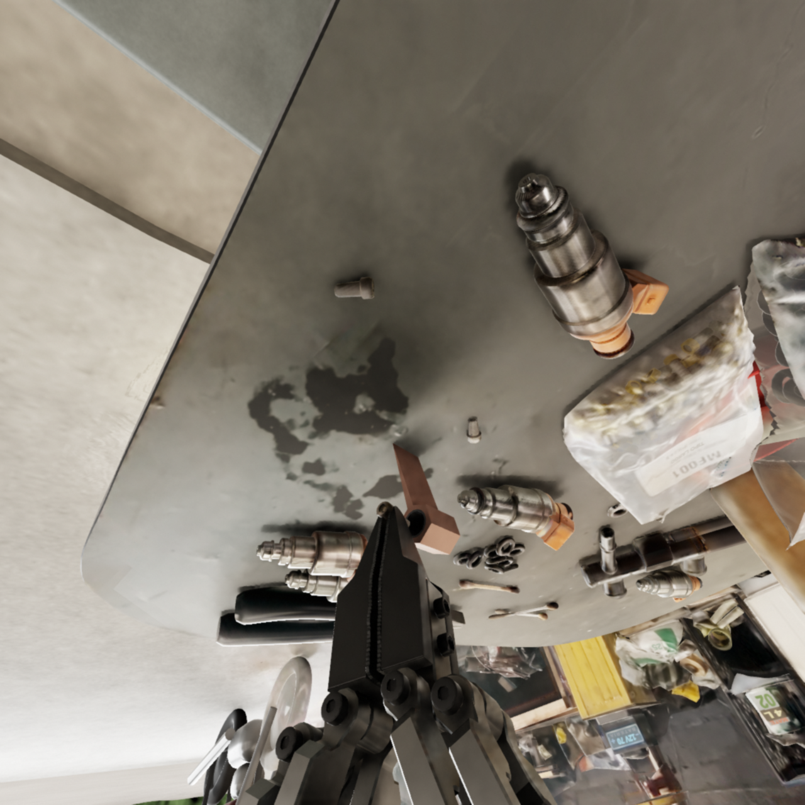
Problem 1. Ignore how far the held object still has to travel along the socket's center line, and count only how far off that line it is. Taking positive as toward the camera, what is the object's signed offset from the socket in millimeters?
-0.9 mm
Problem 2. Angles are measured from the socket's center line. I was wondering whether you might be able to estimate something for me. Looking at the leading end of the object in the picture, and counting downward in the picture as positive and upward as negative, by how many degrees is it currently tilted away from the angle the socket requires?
+9°
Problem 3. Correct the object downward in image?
No
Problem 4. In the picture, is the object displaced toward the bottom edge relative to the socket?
Yes
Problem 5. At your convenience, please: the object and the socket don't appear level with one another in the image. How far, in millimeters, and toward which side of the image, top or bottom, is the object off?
Toward the bottom, 1.7 mm
